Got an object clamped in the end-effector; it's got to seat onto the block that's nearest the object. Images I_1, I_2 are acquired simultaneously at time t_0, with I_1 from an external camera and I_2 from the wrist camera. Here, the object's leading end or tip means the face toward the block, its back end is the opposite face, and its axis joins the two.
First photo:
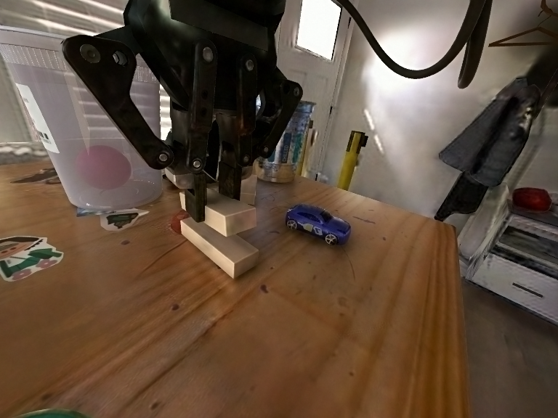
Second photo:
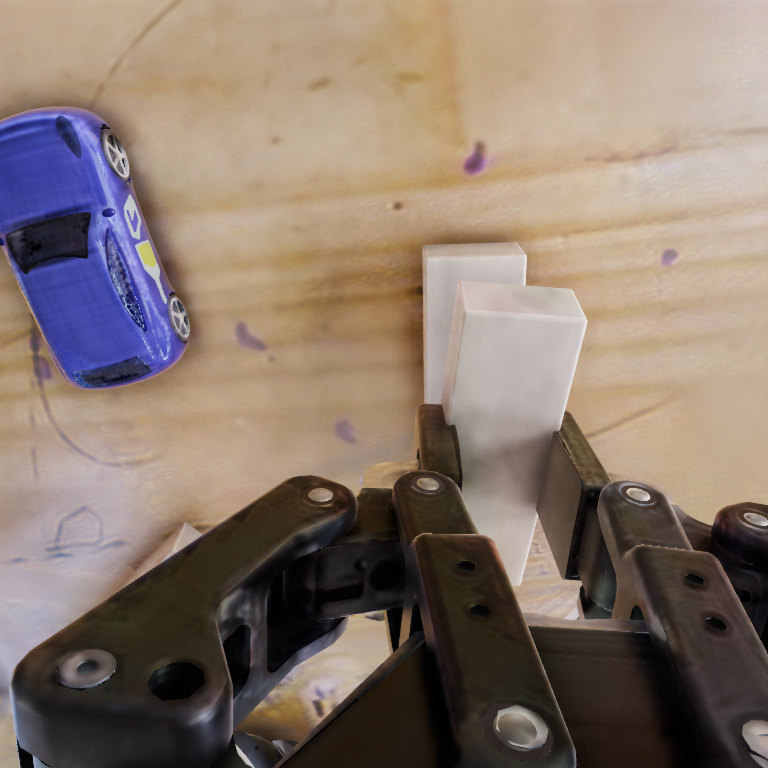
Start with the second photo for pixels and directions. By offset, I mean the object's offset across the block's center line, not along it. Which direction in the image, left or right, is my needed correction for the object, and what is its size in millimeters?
Left, 2 mm
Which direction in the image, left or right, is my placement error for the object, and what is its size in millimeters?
Right, 2 mm
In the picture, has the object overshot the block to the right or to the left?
It has overshot to the right.
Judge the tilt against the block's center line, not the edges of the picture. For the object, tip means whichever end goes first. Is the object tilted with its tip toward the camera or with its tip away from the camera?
It's tilted 9.2° with its tip toward the camera.
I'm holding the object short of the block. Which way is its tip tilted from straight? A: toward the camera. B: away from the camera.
A
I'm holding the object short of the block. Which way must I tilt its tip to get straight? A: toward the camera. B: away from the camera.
B
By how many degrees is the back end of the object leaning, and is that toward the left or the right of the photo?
2.9°, toward the left.
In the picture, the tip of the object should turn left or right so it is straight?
left
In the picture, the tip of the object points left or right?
right
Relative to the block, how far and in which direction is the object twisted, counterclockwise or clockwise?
It's twisted 6.2° clockwise.
